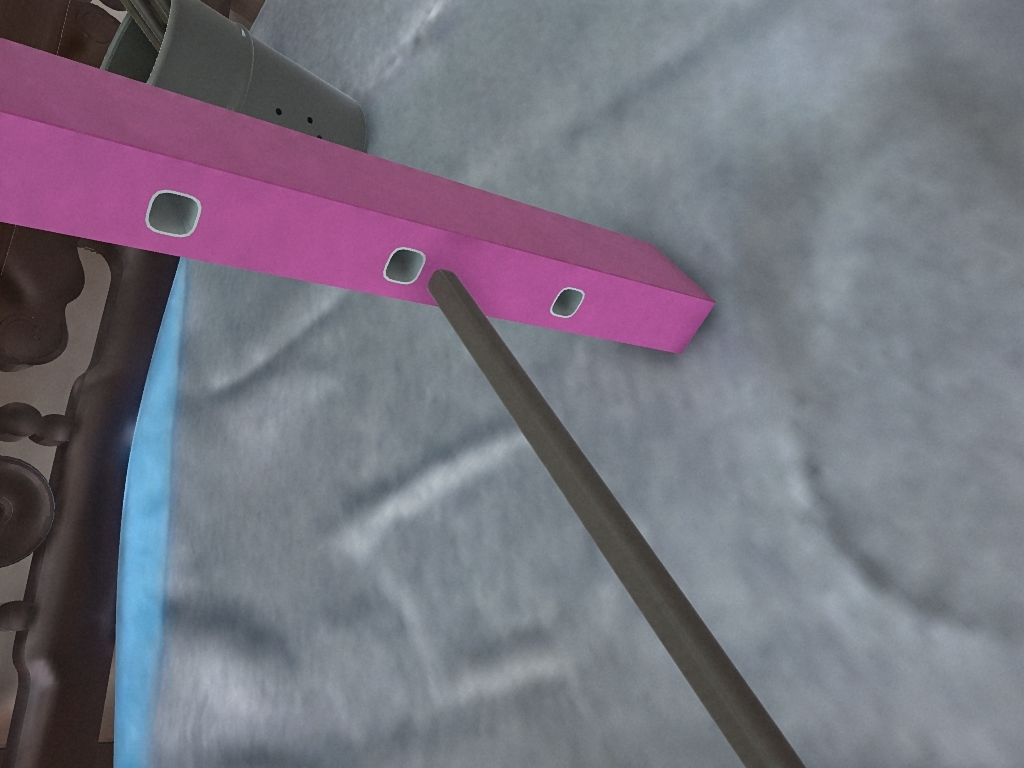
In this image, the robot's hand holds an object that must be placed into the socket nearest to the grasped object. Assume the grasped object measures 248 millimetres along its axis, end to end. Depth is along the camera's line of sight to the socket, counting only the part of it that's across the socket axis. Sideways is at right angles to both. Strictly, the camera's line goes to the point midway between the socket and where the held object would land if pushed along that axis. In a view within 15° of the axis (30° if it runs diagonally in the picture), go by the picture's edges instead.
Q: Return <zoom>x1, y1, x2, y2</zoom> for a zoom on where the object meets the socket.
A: <zoom>350, 170, 540, 360</zoom>
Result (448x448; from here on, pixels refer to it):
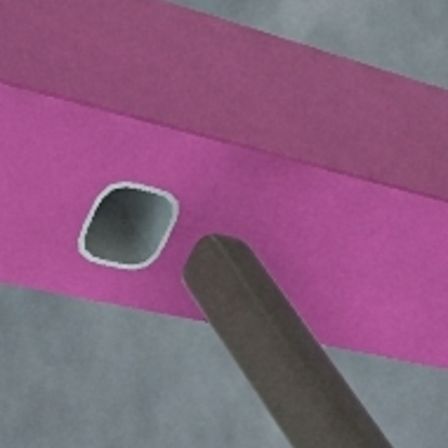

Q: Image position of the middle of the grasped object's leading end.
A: (212, 259)

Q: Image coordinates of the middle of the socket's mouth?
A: (128, 226)

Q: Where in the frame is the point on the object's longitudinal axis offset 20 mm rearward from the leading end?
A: (309, 398)

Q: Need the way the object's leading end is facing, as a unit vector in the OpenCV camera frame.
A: [-0.44, -0.63, 0.64]

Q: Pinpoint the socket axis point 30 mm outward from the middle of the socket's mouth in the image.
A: (264, 429)

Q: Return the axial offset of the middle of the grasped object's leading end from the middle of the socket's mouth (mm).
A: 8.1 mm

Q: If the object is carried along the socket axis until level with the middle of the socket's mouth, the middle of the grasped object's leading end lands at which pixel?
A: (178, 210)

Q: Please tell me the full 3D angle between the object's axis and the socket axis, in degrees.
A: 1°
